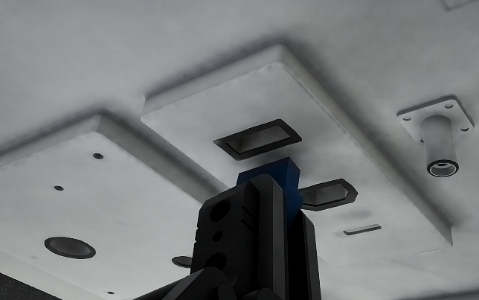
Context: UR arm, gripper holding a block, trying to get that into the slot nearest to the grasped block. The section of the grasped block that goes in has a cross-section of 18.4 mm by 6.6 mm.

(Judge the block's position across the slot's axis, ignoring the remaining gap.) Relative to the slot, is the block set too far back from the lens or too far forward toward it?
Too far back from the lens, 9.7 mm.
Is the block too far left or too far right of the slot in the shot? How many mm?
Right, 4.3 mm
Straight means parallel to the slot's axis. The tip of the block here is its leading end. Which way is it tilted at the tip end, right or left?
right
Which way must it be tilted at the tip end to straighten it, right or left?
left
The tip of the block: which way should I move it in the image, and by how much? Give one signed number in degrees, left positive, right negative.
4.1°
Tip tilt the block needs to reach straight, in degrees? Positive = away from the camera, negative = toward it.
-8.4°
